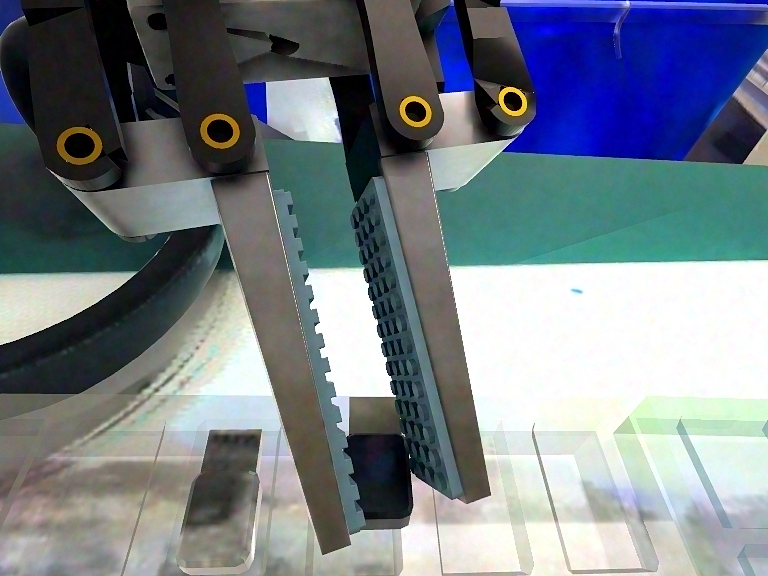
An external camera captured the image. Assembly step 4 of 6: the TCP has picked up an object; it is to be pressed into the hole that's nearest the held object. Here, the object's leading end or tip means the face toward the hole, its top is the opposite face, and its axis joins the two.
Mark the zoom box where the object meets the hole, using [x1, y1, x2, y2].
[210, 266, 520, 576]
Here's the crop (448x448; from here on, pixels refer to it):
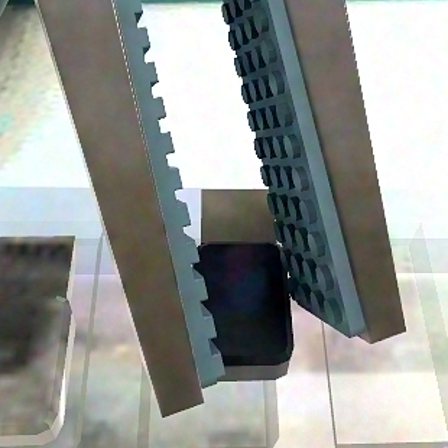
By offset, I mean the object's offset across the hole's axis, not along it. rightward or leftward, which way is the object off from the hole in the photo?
rightward
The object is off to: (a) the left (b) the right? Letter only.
b
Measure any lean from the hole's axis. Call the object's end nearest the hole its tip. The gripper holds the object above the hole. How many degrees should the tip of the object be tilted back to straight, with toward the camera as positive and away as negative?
-4°
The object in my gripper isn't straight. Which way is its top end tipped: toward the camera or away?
Away from the camera.
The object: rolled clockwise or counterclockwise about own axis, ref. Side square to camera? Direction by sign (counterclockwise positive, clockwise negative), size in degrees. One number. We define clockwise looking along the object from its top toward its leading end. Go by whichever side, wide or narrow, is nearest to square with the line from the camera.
7
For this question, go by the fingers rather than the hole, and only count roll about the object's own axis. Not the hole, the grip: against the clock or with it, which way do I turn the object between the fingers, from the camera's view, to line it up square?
against
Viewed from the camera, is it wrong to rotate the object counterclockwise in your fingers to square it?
No
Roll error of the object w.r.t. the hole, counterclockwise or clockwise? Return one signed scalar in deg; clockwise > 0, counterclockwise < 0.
0
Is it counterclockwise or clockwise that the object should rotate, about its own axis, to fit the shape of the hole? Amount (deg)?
0 degrees
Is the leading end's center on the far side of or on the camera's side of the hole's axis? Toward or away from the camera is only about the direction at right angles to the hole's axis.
far side
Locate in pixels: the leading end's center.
(238, 287)
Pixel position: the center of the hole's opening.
(209, 325)
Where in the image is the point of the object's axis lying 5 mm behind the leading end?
(239, 271)
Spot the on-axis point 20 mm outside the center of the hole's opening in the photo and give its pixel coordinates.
(214, 267)
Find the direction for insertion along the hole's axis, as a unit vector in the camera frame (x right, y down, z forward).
[-0.08, 0.69, 0.72]
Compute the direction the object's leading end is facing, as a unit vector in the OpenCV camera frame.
[-0.06, 0.73, 0.68]
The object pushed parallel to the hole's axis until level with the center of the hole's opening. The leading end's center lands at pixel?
(237, 290)
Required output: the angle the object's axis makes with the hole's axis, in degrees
4
